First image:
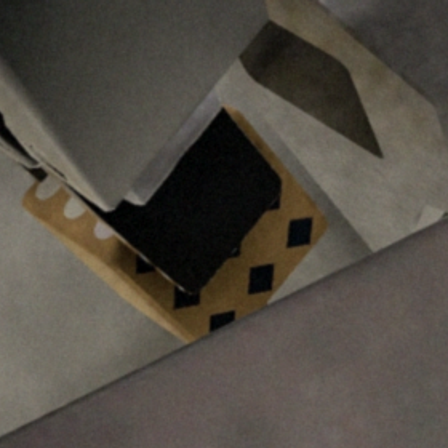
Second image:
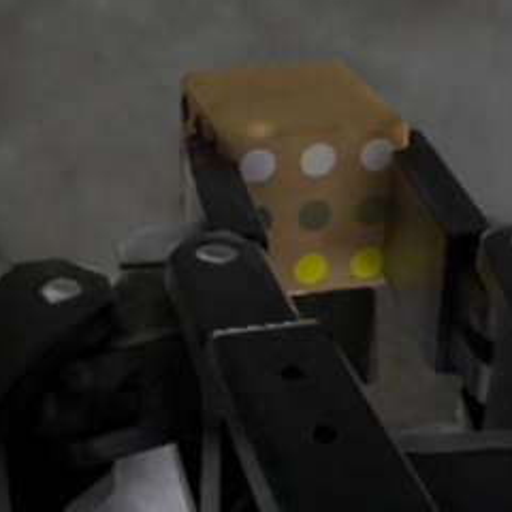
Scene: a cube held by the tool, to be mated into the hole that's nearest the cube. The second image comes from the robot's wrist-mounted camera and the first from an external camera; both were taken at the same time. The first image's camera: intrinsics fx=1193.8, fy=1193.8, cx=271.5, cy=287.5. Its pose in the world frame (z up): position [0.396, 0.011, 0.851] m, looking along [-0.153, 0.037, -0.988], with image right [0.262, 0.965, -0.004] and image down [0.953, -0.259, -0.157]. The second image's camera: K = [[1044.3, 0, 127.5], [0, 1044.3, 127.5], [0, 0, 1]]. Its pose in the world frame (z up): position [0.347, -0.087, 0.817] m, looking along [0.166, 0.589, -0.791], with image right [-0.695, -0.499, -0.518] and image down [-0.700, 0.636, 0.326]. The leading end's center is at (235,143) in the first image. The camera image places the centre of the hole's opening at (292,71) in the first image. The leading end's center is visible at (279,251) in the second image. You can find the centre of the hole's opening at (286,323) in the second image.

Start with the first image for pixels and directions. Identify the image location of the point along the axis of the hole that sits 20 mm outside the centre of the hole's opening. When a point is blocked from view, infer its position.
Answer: (214,166)
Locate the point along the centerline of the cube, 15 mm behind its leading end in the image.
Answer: (174,215)
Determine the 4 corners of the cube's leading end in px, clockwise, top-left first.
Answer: (135,62), (239,106), (337,225), (232,173)
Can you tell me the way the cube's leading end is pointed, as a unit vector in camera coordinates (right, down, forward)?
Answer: [0.63, -0.76, 0.14]
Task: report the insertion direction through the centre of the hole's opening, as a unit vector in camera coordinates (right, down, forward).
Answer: [0.62, -0.77, 0.12]
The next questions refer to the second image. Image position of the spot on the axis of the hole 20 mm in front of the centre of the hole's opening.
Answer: (292,223)
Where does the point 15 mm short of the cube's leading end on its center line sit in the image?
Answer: (283,172)
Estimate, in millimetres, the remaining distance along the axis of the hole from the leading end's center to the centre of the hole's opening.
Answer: 16 mm
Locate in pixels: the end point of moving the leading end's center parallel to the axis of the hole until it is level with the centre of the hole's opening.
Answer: (275,329)
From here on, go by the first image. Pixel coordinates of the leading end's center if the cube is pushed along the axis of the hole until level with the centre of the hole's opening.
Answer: (297,69)
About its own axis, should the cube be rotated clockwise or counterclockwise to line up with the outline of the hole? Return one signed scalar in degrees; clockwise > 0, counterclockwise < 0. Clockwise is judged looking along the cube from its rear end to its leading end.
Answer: 22
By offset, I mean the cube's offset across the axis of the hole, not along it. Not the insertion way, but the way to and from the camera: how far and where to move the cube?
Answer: 3 mm farther from the camera
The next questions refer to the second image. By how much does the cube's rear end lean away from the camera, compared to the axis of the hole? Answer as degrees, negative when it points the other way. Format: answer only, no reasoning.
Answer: -1
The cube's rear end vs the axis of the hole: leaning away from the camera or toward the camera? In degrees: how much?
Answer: Toward, 1 degree
